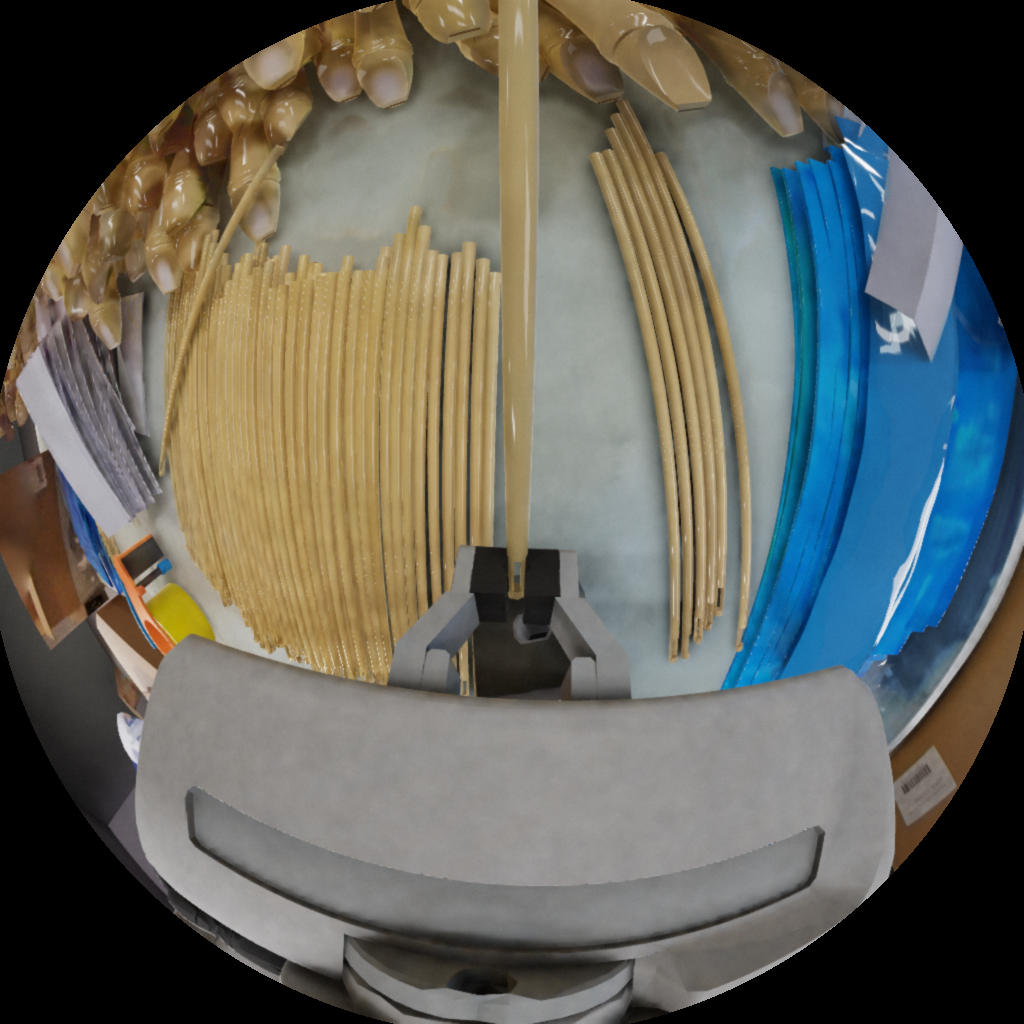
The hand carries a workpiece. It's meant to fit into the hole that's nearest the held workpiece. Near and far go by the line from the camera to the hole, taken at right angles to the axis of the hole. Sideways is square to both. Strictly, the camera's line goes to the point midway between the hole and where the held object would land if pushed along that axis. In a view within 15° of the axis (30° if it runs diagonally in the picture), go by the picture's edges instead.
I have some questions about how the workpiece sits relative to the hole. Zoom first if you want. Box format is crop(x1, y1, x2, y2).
crop(460, 550, 610, 700)
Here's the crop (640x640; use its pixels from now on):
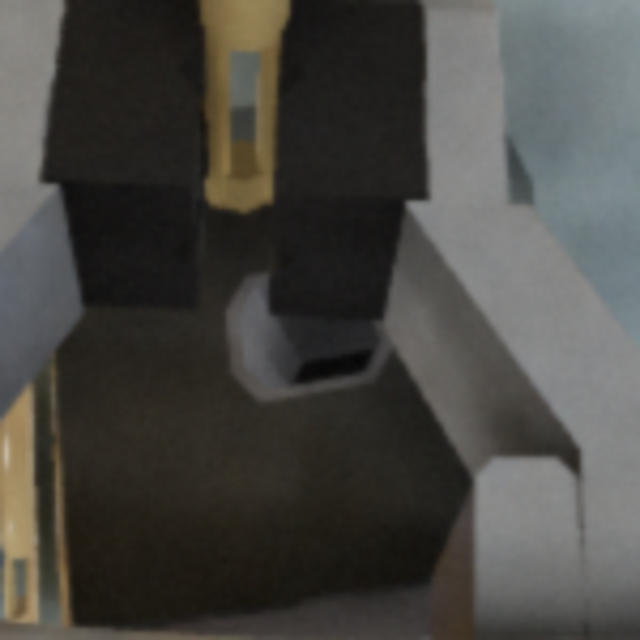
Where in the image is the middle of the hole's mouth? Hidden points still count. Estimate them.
(308, 328)
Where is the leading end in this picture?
(242, 191)
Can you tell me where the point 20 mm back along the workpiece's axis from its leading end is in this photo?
(244, 34)
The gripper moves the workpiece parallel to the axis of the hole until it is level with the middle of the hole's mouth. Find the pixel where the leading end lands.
(282, 264)
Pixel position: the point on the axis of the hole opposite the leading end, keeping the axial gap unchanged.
(270, 262)
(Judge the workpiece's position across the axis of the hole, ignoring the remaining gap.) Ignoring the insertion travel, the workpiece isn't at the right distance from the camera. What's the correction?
Bring it closer to the camera.
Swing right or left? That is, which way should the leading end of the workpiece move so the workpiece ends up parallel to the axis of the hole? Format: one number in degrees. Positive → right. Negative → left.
15
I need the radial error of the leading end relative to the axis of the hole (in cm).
0.65 cm
